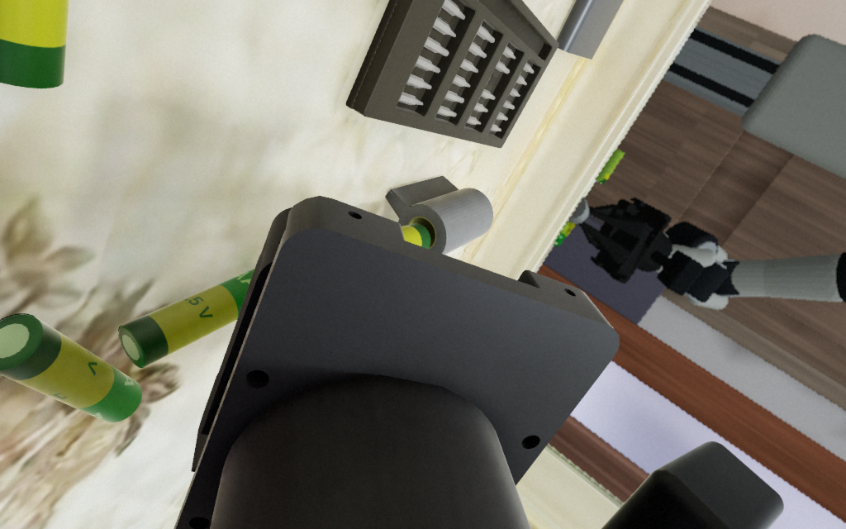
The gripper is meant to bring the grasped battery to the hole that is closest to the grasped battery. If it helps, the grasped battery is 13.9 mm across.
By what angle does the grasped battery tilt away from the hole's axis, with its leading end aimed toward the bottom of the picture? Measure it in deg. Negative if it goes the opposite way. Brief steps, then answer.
Leading end at [417, 238]
10 mm back along its center line: [405, 242]
If it were straight, that would be at [405, 244]
The difference has a component of 1.9 px toward the top of the picture
At about 2.33 px/mm, that's 1.9 / 2.33 = 0.8 mm
Its tail end leans asin(0.8 / 10) = 5° that way, so its leading end points toward the bottom of the picture
Answer: 5

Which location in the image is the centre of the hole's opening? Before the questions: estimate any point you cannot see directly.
[421, 233]

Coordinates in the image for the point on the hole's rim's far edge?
[409, 238]

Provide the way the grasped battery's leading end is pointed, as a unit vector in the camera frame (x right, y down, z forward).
[0.54, -0.19, 0.82]

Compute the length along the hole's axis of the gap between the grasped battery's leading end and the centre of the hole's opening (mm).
6.5

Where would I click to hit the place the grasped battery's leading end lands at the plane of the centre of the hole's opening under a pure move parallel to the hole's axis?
[425, 235]

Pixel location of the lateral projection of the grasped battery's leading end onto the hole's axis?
[413, 236]
